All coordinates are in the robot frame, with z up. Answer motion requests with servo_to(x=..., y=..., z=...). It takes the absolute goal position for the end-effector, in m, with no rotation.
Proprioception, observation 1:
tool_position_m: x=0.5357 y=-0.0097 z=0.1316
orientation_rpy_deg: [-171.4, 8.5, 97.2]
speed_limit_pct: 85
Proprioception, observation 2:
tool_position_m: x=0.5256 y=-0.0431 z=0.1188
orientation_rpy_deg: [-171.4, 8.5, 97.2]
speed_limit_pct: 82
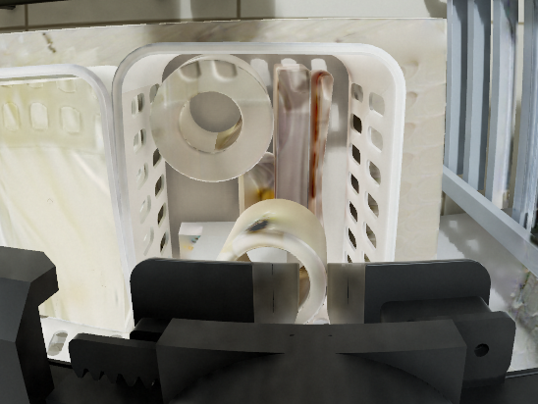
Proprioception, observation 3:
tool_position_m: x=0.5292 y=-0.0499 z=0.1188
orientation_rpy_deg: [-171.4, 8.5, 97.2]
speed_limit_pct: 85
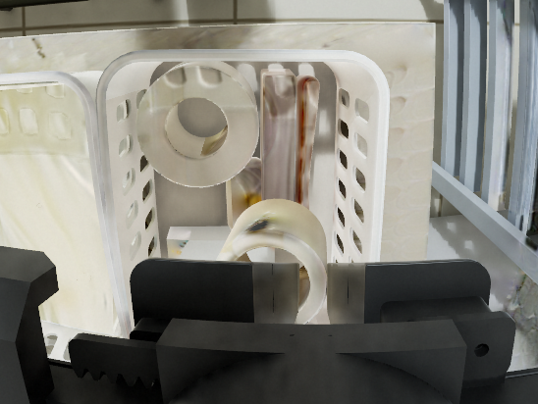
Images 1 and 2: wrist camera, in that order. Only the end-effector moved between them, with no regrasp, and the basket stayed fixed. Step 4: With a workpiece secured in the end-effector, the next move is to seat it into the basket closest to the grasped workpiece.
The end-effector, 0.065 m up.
servo_to(x=0.5292, y=-0.0499, z=0.1838)
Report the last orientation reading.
[-171.4, 8.5, 97.2]
